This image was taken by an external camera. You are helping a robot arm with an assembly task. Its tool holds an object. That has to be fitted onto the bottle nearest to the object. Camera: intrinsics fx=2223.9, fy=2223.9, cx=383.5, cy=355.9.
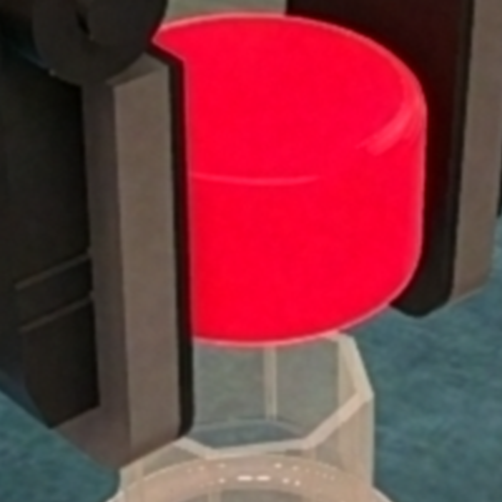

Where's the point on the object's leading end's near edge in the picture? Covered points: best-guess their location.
(255, 352)

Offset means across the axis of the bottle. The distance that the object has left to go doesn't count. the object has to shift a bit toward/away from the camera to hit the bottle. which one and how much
toward, 1.4 mm

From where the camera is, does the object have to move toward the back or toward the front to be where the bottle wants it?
front

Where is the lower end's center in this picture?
(252, 255)

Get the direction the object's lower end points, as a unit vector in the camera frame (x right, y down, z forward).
[-0.02, 0.81, 0.59]

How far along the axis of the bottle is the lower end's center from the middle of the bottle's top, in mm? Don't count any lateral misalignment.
12.4 mm

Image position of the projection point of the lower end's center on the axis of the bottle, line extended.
(238, 264)

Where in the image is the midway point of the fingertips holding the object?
(240, 274)

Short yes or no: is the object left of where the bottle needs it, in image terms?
No

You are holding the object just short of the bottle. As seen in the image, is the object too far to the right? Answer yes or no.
Yes

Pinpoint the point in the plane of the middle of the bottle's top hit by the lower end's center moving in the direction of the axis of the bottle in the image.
(255, 370)

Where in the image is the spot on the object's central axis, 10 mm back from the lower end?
(251, 156)

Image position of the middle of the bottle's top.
(241, 379)

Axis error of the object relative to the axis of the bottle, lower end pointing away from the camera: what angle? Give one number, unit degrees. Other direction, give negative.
0.8

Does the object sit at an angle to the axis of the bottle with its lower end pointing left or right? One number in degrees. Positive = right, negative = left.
-0.6

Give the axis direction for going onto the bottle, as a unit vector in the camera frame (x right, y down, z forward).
[-0.01, 0.82, 0.57]
